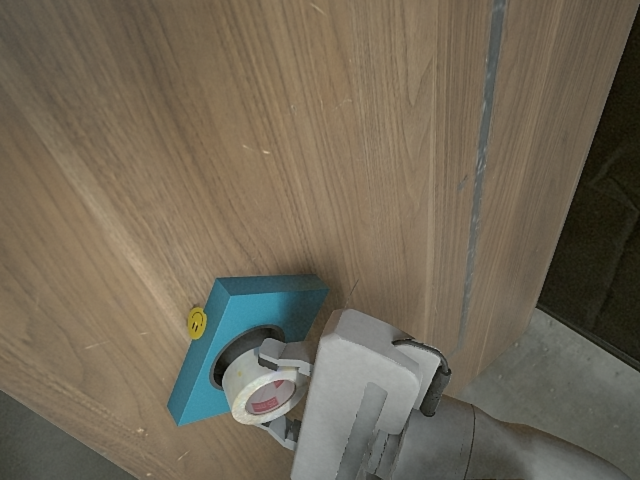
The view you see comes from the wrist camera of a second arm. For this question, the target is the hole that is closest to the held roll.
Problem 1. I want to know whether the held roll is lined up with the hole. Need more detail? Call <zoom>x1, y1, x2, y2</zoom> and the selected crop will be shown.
<zoom>190, 290, 340, 440</zoom>
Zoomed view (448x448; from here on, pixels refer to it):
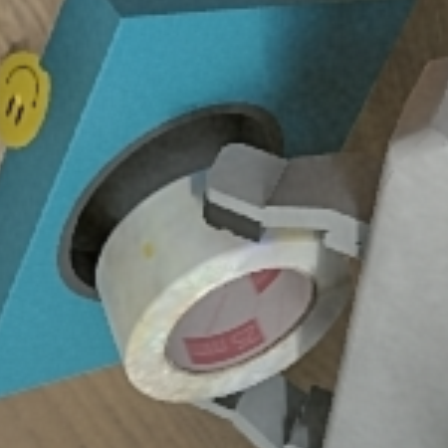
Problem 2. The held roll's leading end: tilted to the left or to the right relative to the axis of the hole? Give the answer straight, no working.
right
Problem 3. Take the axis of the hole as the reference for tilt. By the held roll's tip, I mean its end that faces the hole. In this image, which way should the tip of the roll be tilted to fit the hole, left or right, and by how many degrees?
Left, 11 degrees
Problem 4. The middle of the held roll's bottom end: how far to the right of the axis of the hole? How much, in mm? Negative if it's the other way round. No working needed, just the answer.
+1.1
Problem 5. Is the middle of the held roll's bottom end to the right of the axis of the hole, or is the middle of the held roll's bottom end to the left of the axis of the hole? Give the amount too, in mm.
1.1 mm right
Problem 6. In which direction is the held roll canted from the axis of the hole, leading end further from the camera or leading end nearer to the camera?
further
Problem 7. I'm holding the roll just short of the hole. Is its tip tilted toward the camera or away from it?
Away from the camera.
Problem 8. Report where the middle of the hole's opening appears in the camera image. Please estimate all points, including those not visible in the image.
(174, 205)
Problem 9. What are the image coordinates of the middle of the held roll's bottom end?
(206, 242)
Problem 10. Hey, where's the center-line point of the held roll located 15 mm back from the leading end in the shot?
(224, 284)
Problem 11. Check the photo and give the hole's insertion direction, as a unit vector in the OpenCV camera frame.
[-0.60, -0.53, 0.60]
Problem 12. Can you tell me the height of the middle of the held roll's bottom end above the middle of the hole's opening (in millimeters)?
16.3
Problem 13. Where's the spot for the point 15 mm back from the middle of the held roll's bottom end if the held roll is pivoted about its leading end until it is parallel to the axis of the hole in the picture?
(234, 279)
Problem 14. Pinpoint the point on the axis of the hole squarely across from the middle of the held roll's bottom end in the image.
(203, 244)
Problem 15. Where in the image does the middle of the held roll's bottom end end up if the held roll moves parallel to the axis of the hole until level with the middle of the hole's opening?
(178, 203)
